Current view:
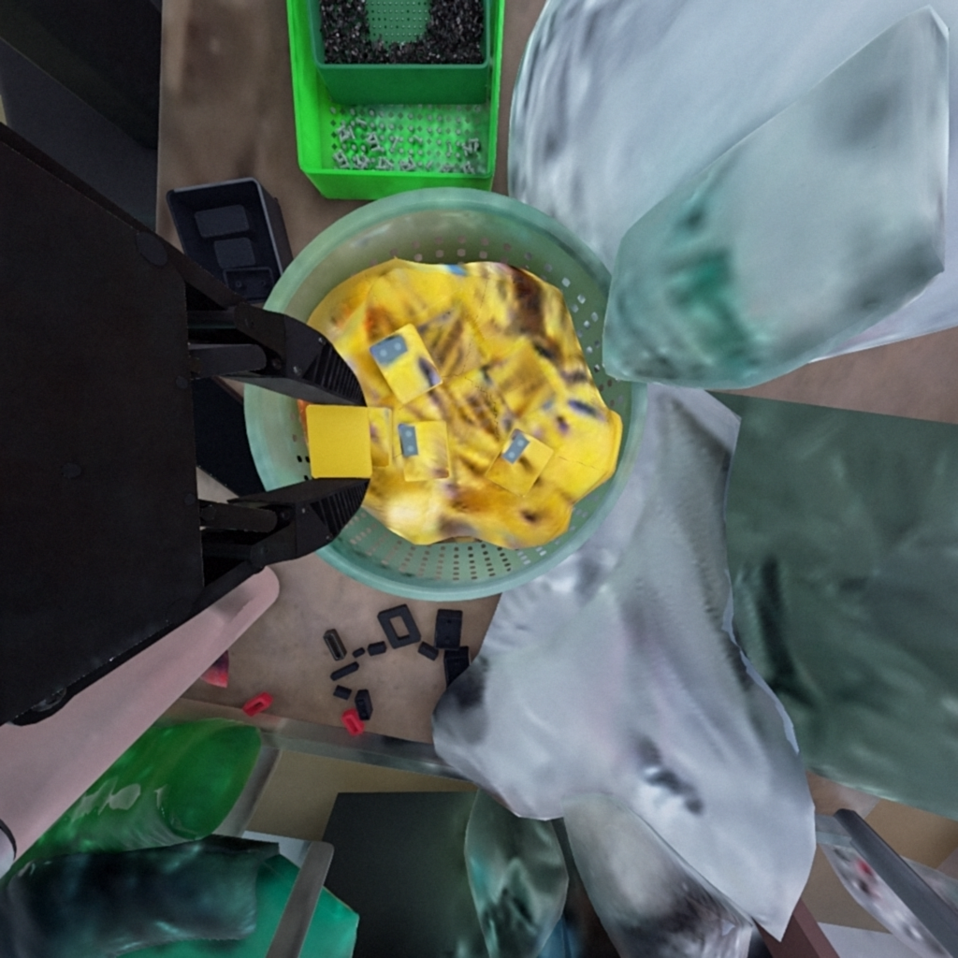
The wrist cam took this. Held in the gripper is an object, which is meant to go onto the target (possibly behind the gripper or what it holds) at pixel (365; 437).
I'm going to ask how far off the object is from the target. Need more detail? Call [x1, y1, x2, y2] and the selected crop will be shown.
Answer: [280, 370, 430, 520]
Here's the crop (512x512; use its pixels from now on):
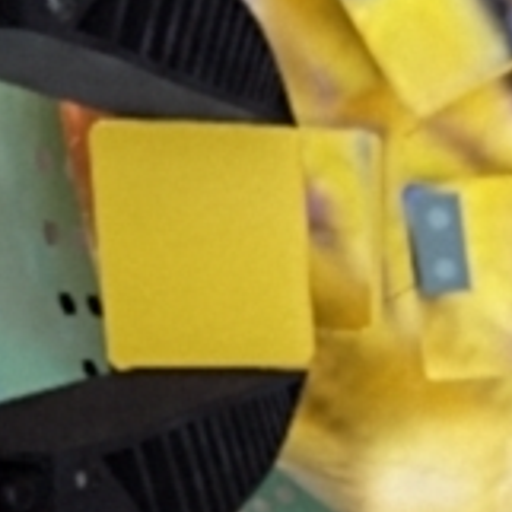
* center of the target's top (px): (291, 231)
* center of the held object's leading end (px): (212, 245)
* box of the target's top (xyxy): [205, 121, 373, 335]
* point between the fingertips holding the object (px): (234, 247)
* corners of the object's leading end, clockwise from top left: (101, 125), (303, 126), (316, 359), (122, 364)
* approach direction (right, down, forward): [-0.02, -0.25, 0.97]
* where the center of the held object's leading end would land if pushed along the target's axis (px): (272, 227)
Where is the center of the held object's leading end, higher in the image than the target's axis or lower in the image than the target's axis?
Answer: higher
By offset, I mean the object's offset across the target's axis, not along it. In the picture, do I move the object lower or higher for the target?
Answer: Move it lower in the picture.
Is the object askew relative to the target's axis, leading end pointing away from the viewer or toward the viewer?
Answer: away
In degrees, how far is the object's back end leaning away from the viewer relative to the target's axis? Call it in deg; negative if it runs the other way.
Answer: -8.8
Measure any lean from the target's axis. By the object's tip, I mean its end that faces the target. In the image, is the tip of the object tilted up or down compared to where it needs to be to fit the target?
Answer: down
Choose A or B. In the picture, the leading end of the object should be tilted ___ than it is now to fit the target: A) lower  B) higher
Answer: B
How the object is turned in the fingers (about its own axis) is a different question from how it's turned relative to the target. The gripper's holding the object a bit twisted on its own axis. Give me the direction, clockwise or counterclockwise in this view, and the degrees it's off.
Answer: Counterclockwise, 1.7°
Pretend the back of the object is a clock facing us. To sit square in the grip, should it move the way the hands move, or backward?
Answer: It should move the way the hands move, 1.7°.
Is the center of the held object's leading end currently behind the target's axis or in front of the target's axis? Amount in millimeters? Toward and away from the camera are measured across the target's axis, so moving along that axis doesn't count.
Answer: 3.3 mm behind
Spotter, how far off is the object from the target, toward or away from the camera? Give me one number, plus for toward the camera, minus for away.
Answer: -3.3 mm
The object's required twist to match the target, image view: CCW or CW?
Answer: CW
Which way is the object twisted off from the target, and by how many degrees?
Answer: Counterclockwise, 4.0°
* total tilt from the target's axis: 9.6 degrees
